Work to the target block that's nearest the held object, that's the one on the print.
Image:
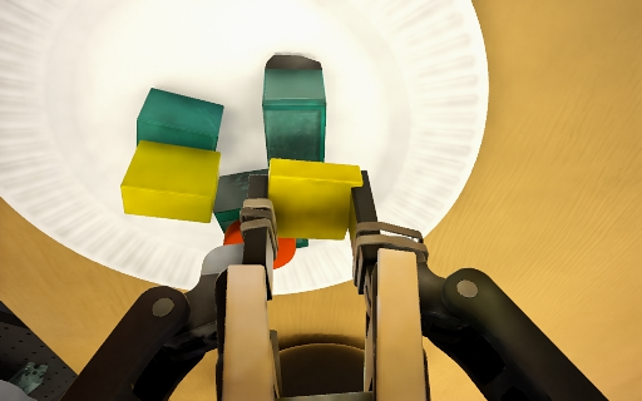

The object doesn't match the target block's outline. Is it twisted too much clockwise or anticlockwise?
clockwise
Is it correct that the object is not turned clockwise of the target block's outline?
No
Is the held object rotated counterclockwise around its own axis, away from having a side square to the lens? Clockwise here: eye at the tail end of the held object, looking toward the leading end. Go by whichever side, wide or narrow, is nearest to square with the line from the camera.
No
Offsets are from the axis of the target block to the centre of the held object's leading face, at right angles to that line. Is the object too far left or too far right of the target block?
right
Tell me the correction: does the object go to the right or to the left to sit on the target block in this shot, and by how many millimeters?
To the left, 4.3 millimeters
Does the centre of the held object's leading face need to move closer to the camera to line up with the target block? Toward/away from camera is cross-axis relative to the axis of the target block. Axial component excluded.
Yes
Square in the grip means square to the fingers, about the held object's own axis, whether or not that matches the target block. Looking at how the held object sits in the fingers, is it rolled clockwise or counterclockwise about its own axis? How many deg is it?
Clockwise, 10°
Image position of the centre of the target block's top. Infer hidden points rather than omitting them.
(295, 141)
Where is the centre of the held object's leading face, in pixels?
(309, 192)
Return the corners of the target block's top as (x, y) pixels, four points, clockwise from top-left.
(261, 103), (327, 103), (324, 173), (268, 175)
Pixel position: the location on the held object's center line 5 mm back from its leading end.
(309, 202)
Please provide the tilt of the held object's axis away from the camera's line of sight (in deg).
46°
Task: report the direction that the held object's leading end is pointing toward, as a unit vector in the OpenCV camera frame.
[-0.08, -0.72, 0.69]
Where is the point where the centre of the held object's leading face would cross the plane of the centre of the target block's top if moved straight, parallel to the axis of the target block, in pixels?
(306, 151)
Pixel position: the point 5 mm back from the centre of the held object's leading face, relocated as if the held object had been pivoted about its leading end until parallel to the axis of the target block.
(309, 202)
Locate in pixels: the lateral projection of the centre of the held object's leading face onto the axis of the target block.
(296, 183)
